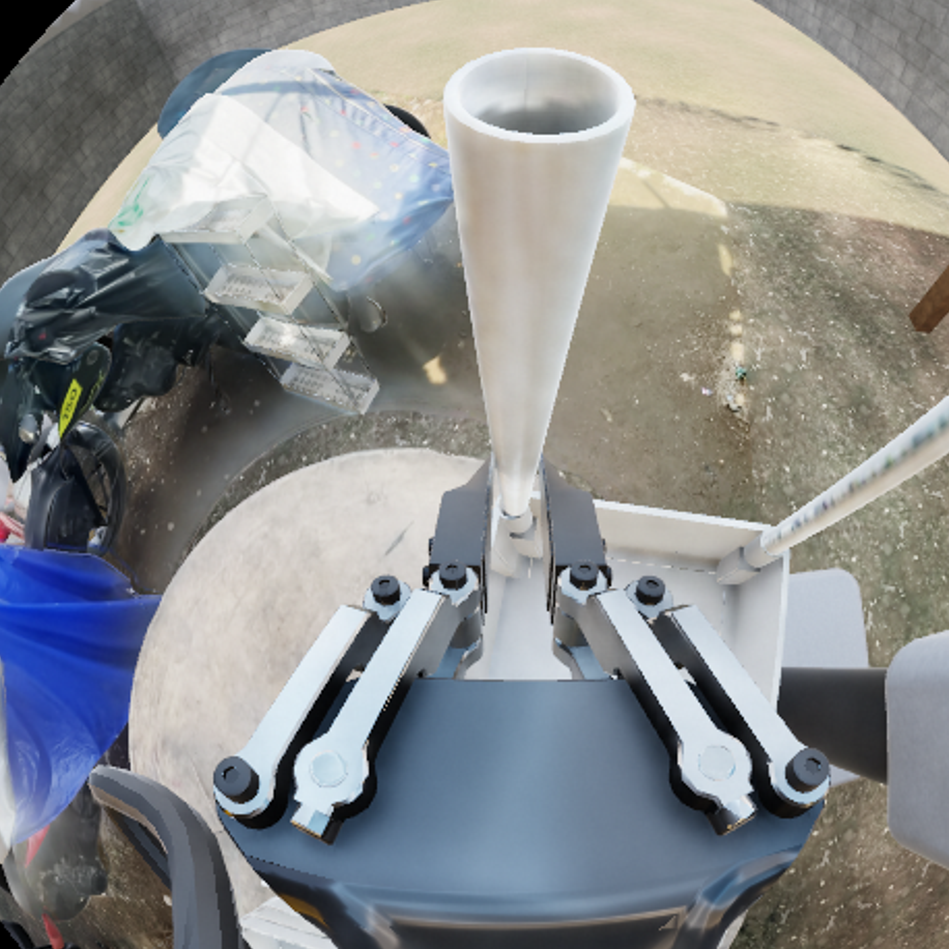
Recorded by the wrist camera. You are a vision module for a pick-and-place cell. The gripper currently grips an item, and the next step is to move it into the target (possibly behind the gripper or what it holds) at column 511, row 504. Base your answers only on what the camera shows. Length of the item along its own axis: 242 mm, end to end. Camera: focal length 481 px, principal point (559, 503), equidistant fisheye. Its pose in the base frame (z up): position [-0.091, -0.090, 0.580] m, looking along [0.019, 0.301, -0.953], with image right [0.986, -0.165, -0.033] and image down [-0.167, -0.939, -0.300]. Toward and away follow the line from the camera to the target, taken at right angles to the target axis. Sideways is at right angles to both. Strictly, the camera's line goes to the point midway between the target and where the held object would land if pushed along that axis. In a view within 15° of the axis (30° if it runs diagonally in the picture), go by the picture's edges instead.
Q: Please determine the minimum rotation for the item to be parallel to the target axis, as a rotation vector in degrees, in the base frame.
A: [-11, -6, 0]
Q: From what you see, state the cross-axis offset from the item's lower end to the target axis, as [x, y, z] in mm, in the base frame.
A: [-2.5, 0.9, 0.0]
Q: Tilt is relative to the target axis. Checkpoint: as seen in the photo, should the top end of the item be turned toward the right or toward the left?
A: left
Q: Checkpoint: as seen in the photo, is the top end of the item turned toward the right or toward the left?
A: right
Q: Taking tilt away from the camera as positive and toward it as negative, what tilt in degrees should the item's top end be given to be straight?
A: +12°
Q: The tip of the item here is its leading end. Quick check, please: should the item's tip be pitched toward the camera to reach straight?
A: Yes
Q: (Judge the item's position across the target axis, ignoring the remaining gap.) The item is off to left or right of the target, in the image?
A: Right
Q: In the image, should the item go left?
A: Yes
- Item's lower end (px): (515, 503)
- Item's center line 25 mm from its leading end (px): (515, 496)
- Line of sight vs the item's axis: 7°
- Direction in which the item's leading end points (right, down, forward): [-0.09, 0.12, 0.99]
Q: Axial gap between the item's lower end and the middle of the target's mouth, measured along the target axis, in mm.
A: Hard to tell from this far: roughly 0 to 20 mm. A closer look would help.
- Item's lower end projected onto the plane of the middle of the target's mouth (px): (516, 505)
